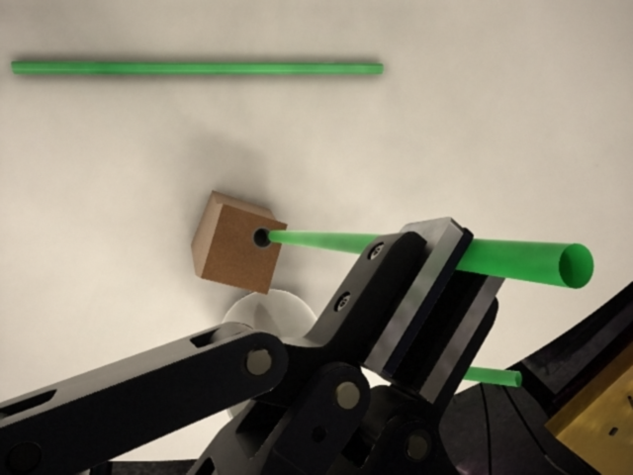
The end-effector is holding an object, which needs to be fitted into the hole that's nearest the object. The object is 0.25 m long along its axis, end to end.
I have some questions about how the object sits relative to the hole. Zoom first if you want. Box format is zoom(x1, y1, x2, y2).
zoom(220, 190, 320, 290)
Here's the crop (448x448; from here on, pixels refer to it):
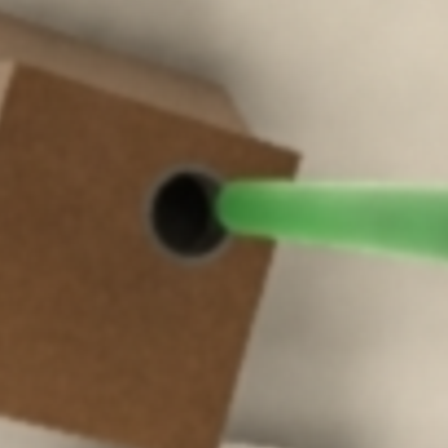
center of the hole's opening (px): [191, 214]
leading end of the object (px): [241, 206]
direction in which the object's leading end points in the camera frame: [-0.29, -0.02, 0.96]
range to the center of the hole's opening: 34.4 cm
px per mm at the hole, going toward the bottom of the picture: 6.3
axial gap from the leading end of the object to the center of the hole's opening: 22.4 mm
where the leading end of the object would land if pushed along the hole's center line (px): [194, 200]
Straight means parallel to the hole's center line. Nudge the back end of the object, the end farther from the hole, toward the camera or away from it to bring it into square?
Away from it
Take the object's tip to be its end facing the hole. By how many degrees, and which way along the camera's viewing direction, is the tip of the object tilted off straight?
7° away from the camera
